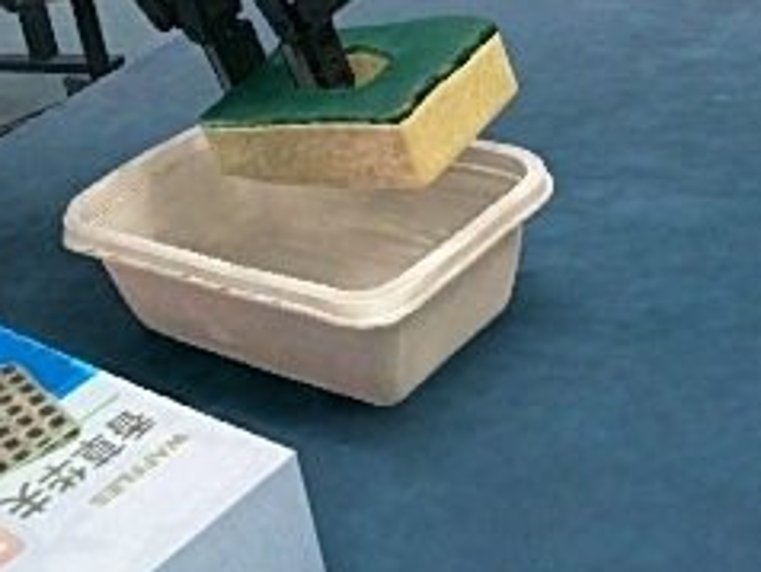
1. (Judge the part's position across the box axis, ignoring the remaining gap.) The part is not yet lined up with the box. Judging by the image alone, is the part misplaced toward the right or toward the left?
Toward the right
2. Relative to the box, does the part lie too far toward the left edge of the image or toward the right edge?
It lies too far toward the right edge.
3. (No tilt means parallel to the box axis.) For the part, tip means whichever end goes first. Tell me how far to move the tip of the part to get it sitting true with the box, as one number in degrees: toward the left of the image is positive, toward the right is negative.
12°
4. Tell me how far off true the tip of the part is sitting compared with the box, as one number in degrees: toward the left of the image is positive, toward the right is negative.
-12°
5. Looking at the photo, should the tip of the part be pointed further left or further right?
It should be pointed further left.
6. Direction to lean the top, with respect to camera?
Away from the camera.
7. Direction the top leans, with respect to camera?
Toward the camera.
